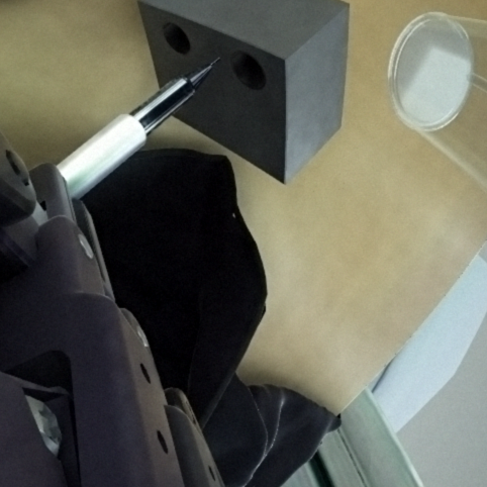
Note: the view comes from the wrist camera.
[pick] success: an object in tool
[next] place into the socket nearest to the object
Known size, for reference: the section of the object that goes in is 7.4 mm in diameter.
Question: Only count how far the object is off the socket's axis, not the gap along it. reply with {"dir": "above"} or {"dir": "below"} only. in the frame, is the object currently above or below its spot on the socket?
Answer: {"dir": "above"}

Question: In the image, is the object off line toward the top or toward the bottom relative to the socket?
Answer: Toward the top

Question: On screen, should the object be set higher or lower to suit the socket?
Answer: lower

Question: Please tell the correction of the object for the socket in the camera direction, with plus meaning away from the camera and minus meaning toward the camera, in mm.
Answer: -4 mm

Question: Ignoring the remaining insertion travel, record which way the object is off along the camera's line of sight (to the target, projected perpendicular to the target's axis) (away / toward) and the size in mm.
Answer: Away, 4 mm
